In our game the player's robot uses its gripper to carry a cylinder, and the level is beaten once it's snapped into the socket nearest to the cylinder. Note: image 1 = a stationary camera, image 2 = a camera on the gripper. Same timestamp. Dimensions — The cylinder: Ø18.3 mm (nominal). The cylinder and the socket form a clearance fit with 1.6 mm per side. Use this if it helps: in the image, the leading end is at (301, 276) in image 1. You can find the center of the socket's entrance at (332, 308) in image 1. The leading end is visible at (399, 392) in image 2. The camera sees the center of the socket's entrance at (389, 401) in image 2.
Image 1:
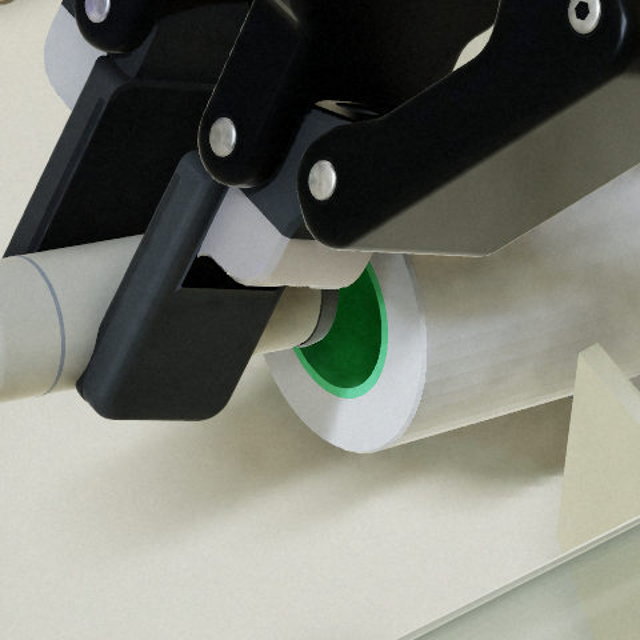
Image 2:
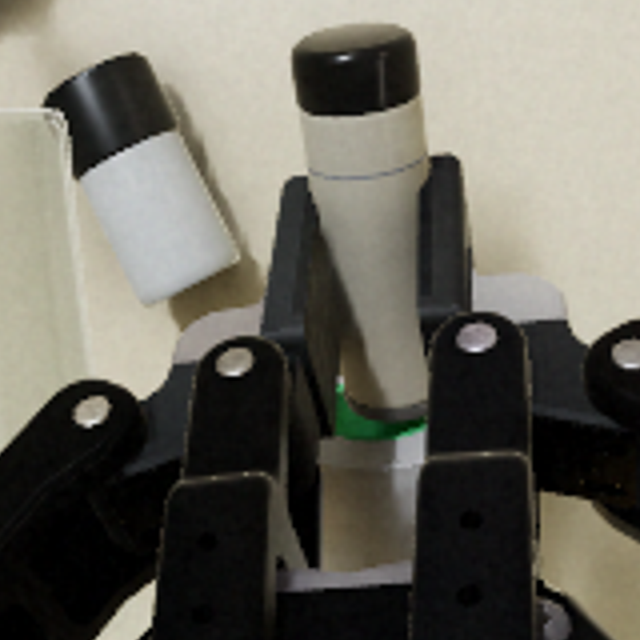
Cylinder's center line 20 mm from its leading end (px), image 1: (172, 299)
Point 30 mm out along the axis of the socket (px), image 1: (144, 358)
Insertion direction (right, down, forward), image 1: [0.76, -0.21, 0.61]
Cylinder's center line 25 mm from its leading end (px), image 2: (380, 256)
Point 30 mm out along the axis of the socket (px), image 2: (356, 242)
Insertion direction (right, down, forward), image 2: [0.15, 0.84, 0.53]
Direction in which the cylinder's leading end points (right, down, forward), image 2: [0.09, 0.82, 0.56]
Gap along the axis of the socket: 4.3 mm
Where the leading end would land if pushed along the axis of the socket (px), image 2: (403, 414)
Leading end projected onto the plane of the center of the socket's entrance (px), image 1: (327, 269)
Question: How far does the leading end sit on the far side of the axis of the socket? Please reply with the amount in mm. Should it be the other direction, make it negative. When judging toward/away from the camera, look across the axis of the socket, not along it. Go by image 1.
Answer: -1.3
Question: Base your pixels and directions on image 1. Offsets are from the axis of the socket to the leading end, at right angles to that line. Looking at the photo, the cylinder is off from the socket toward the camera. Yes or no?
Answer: Yes
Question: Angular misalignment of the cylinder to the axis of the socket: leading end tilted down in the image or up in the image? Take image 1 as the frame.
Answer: Down
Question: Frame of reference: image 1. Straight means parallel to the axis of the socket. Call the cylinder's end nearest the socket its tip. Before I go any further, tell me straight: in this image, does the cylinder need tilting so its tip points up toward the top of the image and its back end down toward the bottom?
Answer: Yes
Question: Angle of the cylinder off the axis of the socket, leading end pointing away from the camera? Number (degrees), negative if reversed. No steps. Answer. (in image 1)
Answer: -1
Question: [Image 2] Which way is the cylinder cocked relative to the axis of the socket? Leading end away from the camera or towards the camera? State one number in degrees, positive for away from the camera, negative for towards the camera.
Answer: +2
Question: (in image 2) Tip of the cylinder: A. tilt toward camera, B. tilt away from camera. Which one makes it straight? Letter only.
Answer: A
